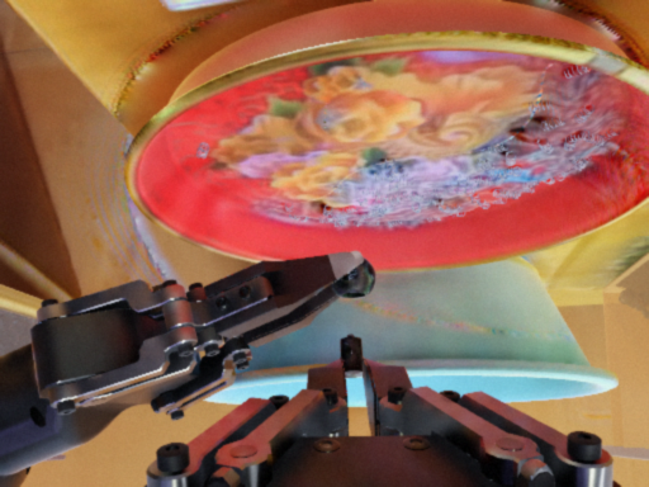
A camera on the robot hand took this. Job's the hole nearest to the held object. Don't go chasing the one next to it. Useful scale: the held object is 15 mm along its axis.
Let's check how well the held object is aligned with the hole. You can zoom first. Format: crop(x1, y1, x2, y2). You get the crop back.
crop(300, 280, 430, 410)
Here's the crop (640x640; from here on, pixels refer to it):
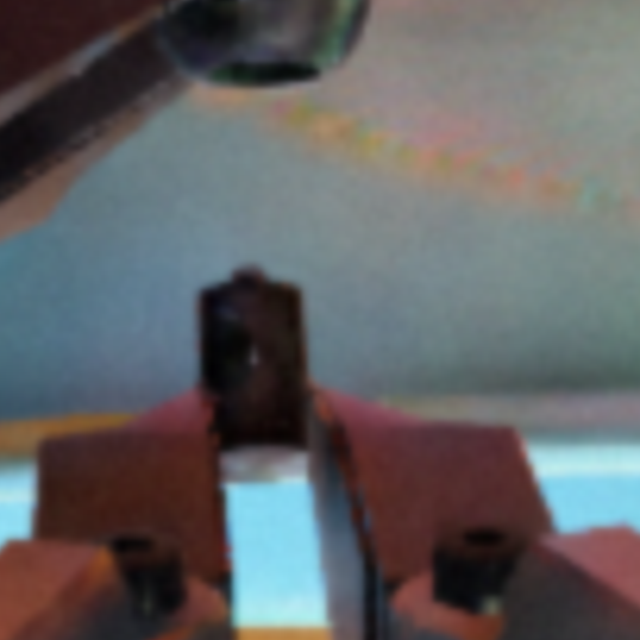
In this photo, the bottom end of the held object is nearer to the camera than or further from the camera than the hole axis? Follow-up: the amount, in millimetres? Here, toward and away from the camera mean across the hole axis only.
0.2 mm nearer
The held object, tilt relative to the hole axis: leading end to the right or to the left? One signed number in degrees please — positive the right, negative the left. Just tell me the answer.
-0.9
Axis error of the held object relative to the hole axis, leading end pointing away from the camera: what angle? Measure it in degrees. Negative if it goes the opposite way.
+10.9
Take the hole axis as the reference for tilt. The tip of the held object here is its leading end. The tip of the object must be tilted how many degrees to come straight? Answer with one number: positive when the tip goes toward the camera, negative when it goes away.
+10.9°
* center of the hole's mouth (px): (263, 74)
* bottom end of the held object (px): (248, 271)
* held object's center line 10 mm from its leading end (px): (254, 396)
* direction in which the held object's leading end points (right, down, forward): [-0.03, -0.88, 0.48]
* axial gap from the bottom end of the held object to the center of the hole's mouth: 15.6 mm
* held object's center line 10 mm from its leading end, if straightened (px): (252, 402)
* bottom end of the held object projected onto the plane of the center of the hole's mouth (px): (242, 74)
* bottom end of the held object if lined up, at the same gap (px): (270, 271)
